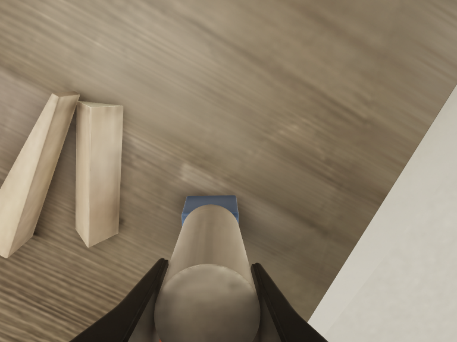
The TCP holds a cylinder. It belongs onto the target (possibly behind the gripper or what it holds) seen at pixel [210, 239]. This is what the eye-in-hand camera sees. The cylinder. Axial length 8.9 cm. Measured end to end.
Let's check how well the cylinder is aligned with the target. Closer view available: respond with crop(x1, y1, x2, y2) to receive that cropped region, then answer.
crop(30, 92, 280, 342)
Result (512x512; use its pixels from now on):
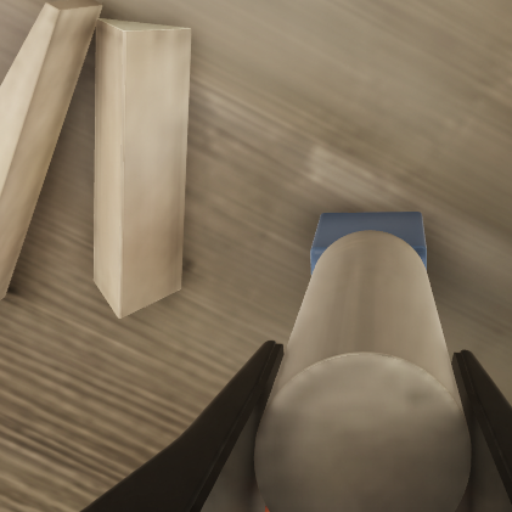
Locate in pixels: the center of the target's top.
[369, 301]
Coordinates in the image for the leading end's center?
[370, 288]
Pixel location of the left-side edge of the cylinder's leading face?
[310, 285]
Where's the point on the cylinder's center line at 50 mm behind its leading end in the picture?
[367, 358]
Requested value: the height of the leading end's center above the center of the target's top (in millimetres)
4 mm
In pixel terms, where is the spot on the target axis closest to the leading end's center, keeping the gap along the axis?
[369, 308]
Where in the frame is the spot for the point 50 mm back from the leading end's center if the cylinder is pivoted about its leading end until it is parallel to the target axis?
[363, 398]
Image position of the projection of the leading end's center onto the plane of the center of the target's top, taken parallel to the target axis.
[370, 281]
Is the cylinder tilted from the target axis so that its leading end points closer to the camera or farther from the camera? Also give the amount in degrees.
farther, 9°
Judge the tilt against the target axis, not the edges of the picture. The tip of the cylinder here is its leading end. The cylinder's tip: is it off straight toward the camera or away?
Away, by 9°.
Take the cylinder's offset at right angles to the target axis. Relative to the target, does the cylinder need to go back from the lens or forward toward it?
Back from the lens, 5 mm.
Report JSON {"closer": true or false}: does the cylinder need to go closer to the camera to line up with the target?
{"closer": false}
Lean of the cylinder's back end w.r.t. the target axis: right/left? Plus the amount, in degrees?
0°
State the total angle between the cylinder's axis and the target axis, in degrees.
9°
